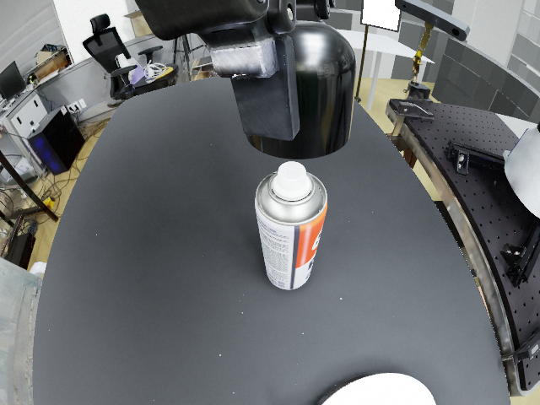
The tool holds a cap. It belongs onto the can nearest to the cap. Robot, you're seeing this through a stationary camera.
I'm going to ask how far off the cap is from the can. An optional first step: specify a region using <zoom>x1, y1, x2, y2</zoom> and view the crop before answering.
<zoom>190, 0, 470, 280</zoom>
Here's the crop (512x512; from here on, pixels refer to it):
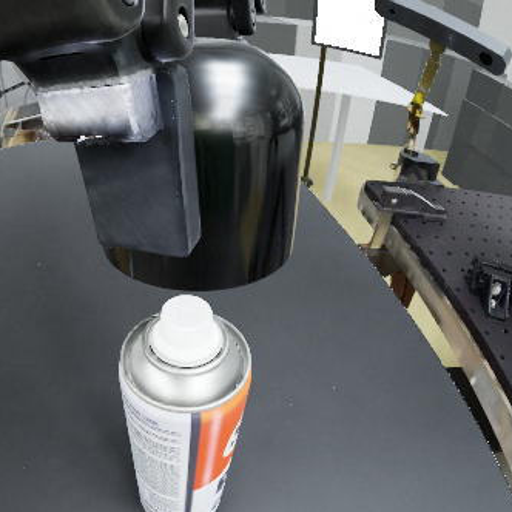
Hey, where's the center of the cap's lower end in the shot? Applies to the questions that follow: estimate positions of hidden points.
(197, 232)
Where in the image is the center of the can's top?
(186, 310)
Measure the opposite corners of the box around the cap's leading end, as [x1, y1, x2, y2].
[102, 191, 293, 292]
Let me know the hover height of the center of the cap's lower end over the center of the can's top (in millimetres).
35.3 mm
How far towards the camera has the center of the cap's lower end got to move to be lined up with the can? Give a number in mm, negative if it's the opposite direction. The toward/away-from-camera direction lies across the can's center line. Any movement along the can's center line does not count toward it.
-4.8
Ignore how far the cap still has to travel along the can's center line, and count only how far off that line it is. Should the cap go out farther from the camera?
Yes
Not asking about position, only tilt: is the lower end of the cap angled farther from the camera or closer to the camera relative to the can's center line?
closer
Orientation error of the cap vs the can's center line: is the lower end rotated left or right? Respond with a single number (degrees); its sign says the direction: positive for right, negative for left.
2.1
